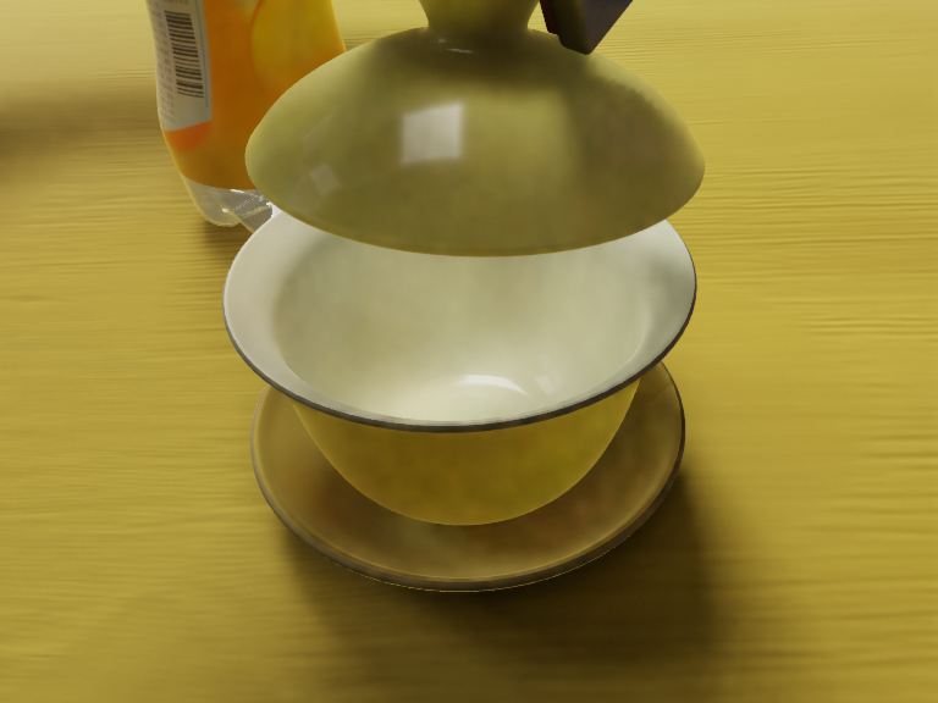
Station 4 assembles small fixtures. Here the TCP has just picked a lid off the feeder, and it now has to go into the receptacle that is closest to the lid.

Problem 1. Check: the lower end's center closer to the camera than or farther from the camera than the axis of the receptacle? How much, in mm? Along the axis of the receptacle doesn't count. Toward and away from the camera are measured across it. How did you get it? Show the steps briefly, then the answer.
Lower end at (475, 148), receptacle at (458, 263)
Gap along the axis ≈ 27.2 mm
Pushed straight in, it lands at (480, 282)
Its miss has a component of 19.4 px closer to the camera
Scale that way ≈ 2.96 px/mm
Offset = 19.4 / 2.96 = 6.6 mm
So: Closer, 6.6 mm
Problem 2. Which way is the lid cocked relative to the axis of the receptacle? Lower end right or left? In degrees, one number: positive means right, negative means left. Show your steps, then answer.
Lower end at (475, 148)
20 mm back along its center line: (478, 24)
If it were straight, that would be at (470, 27)
The difference has a component of 7.8 px right
At about 6.56 px/mm, that's 7.8 / 6.56 = 1.2 mm
Its top leans asin(1.2 / 20) = 3° that way, so its lower end points left
So: -3
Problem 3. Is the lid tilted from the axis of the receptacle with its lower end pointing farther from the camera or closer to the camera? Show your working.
Lower end at (475, 148)
20 mm back along its center line: (478, 24)
If it were straight, that would be at (470, 27)
The difference has a component of 2.9 px farther from the camera
At about 2.22 px/mm, that's 2.9 / 2.22 = 1.3 mm
Its top leans asin(1.3 / 20) = 4° that way, so its lower end points closer to the camera
So: Closer
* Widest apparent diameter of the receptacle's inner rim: 452 px
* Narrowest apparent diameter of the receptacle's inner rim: 259 px
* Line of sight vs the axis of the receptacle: 56 degrees
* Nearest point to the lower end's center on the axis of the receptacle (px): (451, 133)
